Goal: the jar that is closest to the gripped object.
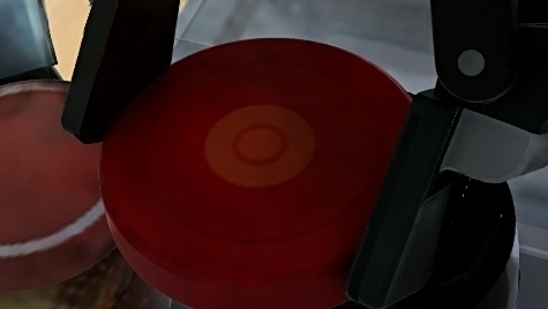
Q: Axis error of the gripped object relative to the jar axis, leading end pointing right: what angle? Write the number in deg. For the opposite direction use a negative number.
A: 1
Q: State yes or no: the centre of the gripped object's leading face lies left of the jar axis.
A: yes
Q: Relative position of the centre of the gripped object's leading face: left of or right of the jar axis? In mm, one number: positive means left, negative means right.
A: 17
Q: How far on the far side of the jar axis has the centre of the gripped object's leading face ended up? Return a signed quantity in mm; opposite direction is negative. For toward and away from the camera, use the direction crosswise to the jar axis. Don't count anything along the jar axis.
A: -1
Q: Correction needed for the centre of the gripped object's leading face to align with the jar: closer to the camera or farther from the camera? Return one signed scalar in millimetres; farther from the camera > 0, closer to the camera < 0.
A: 1
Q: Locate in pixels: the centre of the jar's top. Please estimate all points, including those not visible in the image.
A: (349, 182)
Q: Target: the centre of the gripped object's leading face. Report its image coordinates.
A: (264, 181)
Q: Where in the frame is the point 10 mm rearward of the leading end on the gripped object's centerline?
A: (260, 147)
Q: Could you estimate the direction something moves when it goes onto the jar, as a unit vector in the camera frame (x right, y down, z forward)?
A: [0.14, 0.72, 0.68]
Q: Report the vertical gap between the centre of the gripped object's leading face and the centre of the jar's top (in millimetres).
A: 3 mm
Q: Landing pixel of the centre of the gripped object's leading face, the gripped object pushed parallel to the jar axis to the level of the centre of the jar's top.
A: (265, 189)
